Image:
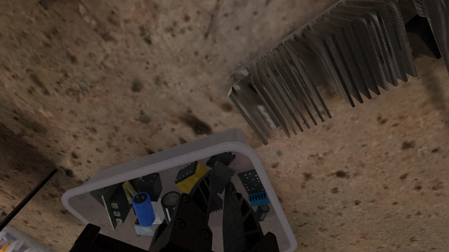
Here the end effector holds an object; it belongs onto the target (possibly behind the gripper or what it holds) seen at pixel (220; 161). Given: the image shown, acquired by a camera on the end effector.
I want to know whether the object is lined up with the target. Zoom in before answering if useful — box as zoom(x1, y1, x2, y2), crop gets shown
zoom(190, 130, 290, 230)
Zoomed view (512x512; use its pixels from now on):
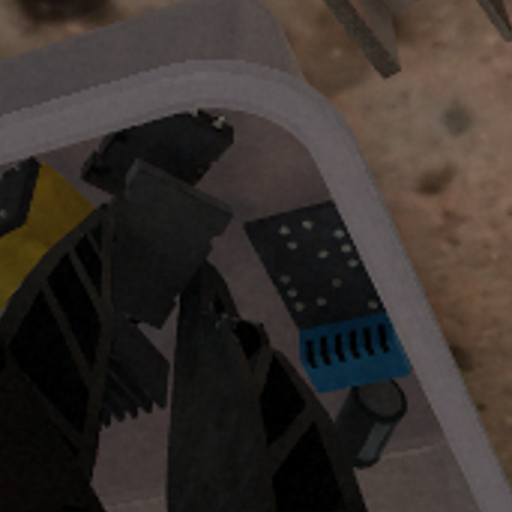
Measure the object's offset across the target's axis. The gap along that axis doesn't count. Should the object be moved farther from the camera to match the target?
No
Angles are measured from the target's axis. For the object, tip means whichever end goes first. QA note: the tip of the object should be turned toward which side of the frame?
Right
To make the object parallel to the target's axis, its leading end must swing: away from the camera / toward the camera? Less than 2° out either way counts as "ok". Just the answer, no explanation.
Toward
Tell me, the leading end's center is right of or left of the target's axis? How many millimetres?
0 mm
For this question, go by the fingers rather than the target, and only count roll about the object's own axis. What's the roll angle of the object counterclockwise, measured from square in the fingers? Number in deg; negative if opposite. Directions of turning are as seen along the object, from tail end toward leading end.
0
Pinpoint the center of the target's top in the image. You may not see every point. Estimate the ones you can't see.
[155, 162]
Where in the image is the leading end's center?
[147, 238]
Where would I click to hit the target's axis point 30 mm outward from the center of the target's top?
[139, 282]
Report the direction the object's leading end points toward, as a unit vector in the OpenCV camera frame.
[-0.12, -0.25, 0.96]
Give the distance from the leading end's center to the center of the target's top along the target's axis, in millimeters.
18 mm
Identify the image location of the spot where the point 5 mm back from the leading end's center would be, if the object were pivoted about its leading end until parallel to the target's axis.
[144, 259]
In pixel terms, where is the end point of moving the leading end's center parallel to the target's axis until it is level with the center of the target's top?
[156, 168]
